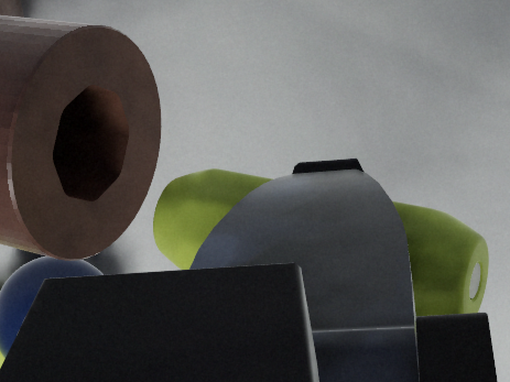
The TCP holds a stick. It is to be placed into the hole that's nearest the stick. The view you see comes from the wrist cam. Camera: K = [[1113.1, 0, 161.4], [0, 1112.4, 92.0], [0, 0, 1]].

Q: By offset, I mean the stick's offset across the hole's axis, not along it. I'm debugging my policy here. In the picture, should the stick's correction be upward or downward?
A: Upward

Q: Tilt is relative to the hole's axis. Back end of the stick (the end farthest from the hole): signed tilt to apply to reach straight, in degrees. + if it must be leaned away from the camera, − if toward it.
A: -4°

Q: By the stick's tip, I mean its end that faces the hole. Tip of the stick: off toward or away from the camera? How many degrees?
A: Toward, 4°

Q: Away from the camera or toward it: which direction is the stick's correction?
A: Toward the camera.

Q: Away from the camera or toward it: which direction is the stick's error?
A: Away from the camera.
